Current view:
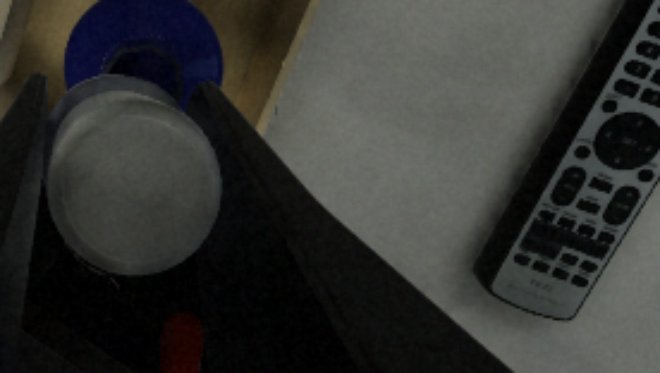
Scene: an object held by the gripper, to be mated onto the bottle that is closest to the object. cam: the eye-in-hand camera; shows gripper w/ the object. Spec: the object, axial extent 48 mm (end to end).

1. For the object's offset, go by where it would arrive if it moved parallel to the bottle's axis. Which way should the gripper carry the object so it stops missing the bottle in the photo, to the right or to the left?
It should carry it to the right.
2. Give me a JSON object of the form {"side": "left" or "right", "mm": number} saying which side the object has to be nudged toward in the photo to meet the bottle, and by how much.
{"side": "right", "mm": 6}
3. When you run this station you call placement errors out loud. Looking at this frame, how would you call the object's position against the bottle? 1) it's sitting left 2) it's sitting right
1
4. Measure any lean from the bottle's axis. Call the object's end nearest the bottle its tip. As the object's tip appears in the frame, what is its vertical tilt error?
Tip tilted down
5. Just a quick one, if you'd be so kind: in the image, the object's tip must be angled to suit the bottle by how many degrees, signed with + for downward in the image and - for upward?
-11°
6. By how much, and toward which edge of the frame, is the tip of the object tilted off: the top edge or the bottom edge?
11° toward the bottom edge
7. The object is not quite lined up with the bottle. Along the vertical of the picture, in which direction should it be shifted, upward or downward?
Upward
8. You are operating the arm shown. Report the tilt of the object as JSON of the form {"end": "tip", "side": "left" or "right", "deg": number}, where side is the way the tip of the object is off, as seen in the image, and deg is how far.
{"end": "tip", "side": "left", "deg": 7}
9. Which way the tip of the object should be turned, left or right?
It should be turned to the right.
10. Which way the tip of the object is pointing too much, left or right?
It points too much to the left.
